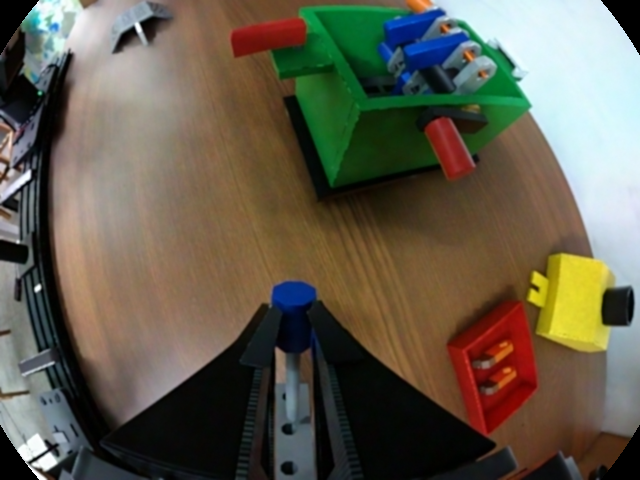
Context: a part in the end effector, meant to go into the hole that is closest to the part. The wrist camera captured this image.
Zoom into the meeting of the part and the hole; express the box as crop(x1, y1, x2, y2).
crop(230, 370, 330, 470)
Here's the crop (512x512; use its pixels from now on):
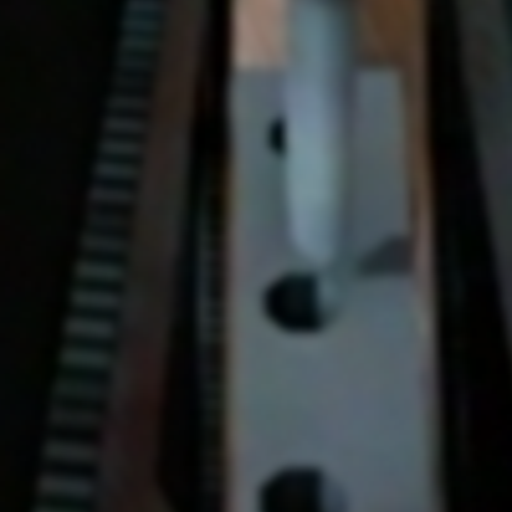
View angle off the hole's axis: 33 degrees
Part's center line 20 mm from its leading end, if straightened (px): (320, 156)
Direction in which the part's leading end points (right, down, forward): [-0.07, 0.94, 0.35]
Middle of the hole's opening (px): (302, 303)
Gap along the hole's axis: 4.7 mm
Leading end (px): (321, 259)
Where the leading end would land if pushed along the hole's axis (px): (321, 280)
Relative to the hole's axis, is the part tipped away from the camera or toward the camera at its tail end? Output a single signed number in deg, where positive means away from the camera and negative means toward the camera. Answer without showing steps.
-6
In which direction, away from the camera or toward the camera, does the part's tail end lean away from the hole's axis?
Toward
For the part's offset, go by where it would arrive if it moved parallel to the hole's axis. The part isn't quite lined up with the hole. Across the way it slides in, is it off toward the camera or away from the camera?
away
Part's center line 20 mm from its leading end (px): (321, 171)
